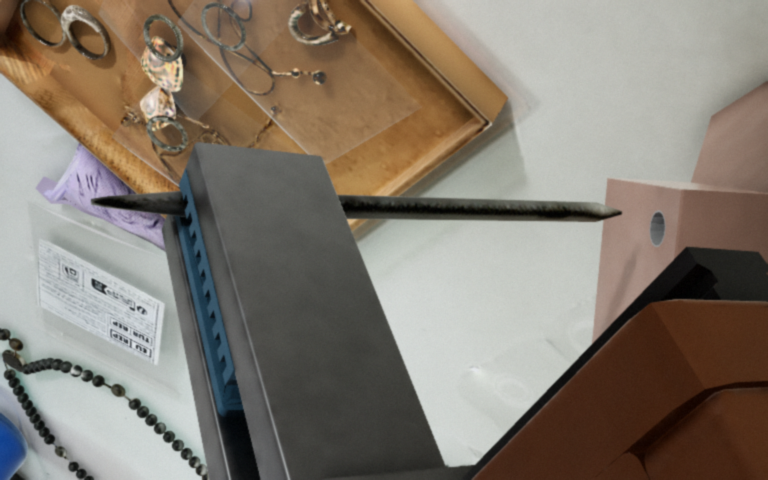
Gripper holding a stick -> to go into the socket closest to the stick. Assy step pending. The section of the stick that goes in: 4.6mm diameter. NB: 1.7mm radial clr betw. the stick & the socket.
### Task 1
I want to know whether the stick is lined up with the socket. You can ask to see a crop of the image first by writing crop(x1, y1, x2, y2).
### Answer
crop(500, 90, 730, 320)
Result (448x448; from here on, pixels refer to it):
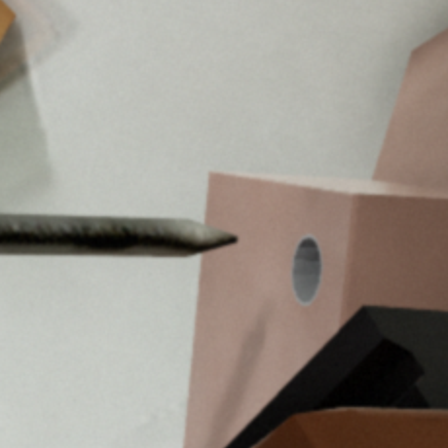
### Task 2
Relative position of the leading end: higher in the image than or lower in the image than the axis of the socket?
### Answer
higher
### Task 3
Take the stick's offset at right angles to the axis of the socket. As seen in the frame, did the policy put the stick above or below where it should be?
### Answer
Above
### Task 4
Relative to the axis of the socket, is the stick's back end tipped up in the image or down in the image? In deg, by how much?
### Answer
2° down
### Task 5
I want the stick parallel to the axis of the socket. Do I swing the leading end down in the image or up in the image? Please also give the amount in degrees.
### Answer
2° down
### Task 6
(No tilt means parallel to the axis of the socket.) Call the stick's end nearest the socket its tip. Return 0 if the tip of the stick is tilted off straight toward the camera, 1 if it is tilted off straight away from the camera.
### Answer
1
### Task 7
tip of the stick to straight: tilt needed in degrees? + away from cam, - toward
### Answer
-26°
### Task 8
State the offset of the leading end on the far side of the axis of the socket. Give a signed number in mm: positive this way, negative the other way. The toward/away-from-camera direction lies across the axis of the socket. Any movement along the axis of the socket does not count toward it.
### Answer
-0.1
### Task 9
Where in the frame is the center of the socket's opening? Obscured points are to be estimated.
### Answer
x=306, y=270
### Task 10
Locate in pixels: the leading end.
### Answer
x=235, y=239
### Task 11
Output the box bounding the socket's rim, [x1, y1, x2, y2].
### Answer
[292, 237, 321, 302]
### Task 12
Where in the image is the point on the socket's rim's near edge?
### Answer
x=320, y=271
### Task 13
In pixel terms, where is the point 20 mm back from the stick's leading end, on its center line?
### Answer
x=114, y=236
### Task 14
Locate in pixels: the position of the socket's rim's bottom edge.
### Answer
x=304, y=303
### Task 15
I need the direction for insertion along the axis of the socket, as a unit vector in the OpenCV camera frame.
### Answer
[0.99, 0.05, 0.12]
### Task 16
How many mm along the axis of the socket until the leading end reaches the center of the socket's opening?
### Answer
9.3 mm
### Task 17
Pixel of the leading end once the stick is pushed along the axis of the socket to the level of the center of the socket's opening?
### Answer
x=308, y=243
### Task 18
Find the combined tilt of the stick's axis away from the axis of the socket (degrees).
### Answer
26
